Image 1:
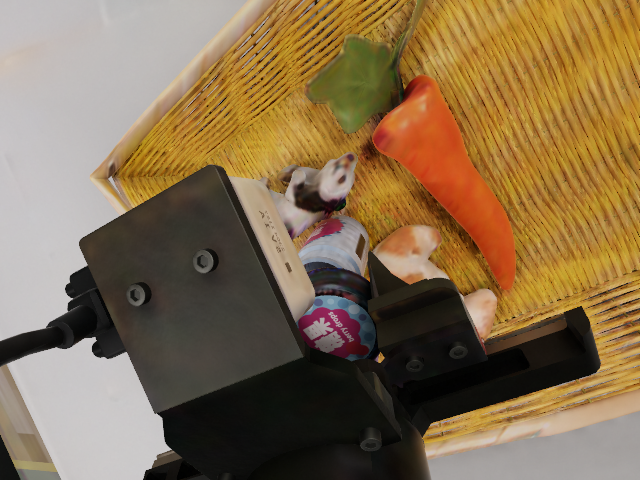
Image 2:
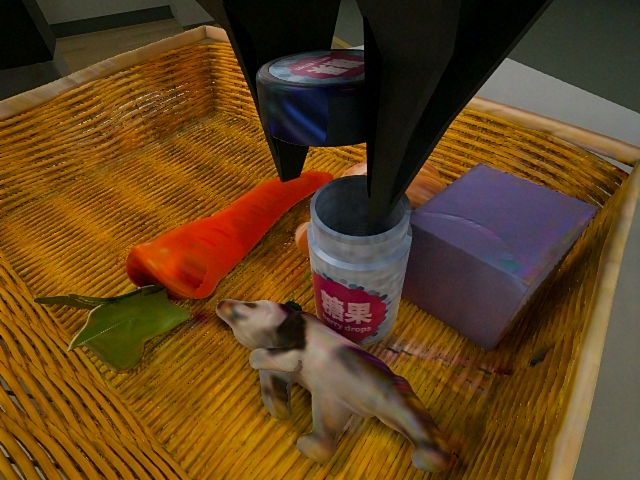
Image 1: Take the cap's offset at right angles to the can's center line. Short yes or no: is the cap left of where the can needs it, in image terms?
No

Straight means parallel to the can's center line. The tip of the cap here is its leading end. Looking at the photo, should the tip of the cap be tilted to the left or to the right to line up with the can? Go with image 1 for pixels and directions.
To the right.

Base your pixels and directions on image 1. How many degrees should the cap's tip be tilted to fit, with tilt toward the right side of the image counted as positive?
6°

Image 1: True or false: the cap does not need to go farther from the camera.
False

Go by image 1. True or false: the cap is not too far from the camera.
True

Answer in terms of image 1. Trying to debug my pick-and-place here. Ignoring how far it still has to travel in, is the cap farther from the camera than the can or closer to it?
Closer
